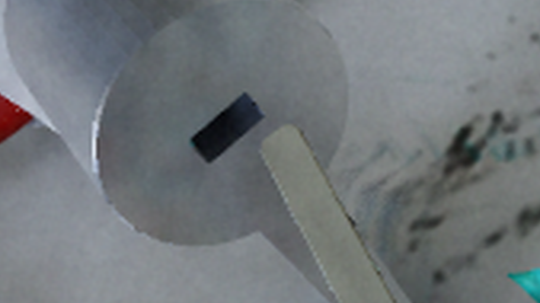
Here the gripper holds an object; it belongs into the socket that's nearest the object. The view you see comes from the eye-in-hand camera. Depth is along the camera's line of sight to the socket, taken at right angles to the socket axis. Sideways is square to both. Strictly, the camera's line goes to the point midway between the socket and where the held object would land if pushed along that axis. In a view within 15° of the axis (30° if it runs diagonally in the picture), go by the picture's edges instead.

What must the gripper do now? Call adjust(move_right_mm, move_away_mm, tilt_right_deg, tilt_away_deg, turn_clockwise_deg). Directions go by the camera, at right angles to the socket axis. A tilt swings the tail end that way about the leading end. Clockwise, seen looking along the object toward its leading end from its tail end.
adjust(-4.3, -3.9, 11, -12, 3)
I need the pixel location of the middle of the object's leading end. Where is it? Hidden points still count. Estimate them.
(276, 133)
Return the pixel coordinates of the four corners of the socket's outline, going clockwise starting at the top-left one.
(187, 141), (246, 91), (266, 115), (208, 165)
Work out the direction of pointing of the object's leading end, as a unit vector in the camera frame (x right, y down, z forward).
[-0.39, -0.74, 0.55]
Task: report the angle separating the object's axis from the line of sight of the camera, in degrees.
51
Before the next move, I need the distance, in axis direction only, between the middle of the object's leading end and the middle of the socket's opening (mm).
3
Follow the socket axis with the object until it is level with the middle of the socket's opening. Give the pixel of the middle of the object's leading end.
(267, 123)
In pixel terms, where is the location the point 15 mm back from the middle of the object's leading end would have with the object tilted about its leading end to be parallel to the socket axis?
(328, 188)
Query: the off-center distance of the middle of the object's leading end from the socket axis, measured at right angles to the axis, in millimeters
6
